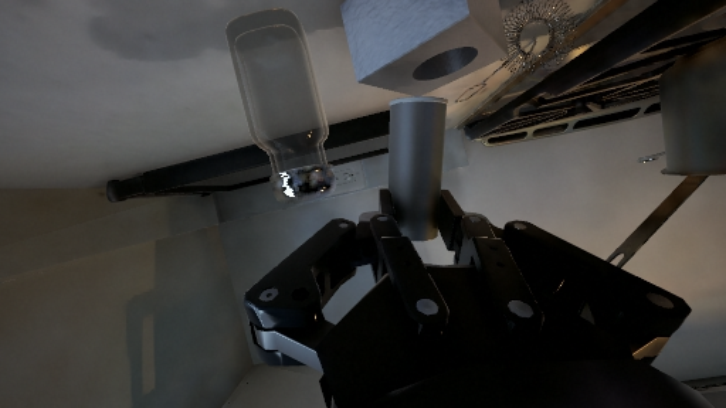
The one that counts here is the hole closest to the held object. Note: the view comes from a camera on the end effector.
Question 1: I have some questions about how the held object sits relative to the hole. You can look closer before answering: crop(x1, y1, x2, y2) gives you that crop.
crop(240, 0, 560, 320)
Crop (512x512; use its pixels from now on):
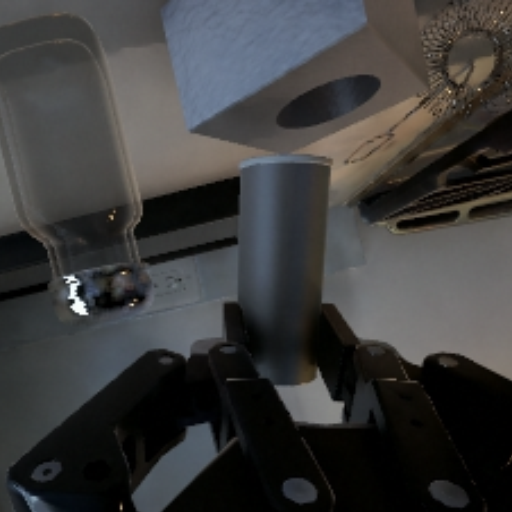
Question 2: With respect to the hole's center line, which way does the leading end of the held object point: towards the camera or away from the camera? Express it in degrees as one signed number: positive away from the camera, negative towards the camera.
-5.0
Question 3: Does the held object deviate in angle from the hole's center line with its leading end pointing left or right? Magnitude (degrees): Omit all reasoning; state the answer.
Right, 15.5°
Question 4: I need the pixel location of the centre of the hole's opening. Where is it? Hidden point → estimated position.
[326, 104]
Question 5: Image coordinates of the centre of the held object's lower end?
[285, 162]
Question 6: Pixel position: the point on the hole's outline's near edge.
[325, 83]
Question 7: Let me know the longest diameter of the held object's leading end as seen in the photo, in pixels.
93 px
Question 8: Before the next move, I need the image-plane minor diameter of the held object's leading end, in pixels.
15 px
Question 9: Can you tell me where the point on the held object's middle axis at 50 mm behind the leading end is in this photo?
[278, 299]
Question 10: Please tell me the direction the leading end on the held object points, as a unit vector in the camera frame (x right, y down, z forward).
[0.01, -0.98, -0.21]
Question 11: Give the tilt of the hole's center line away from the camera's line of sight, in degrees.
70.4°
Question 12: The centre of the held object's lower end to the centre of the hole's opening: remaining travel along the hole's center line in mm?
15.5 mm
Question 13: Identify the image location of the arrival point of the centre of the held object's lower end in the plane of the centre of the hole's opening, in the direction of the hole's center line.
[276, 119]
